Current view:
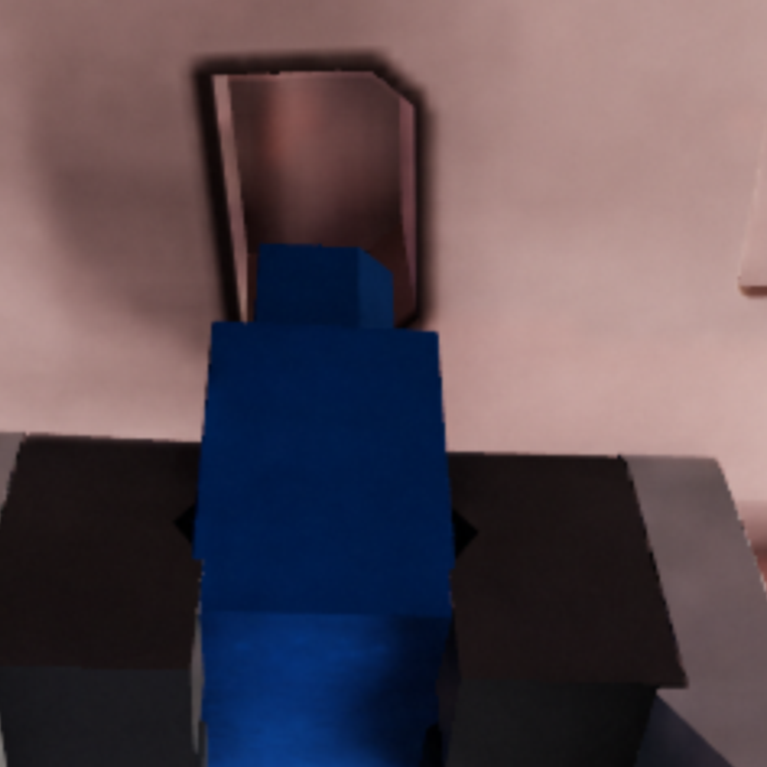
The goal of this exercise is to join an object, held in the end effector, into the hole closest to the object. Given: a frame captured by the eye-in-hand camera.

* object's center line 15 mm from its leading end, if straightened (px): (327, 513)
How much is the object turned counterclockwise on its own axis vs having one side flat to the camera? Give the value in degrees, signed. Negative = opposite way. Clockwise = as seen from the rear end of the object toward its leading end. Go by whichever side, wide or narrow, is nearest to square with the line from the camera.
-1
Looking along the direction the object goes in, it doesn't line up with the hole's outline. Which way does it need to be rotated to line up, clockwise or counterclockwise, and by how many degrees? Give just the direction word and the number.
counterclockwise 5
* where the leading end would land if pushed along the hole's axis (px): (321, 311)
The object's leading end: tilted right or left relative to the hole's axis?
right
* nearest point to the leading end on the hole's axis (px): (323, 252)
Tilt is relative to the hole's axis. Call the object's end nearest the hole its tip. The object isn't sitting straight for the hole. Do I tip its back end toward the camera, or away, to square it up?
Toward
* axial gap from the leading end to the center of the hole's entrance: 3.2 mm
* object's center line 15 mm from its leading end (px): (318, 544)
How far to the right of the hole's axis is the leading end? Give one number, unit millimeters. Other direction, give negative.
-0.2
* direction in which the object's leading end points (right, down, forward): [0.01, -0.77, 0.64]
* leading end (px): (322, 342)
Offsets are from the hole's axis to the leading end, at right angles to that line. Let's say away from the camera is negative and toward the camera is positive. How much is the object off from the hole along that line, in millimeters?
-6.6 mm
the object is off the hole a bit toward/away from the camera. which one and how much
away, 6.6 mm
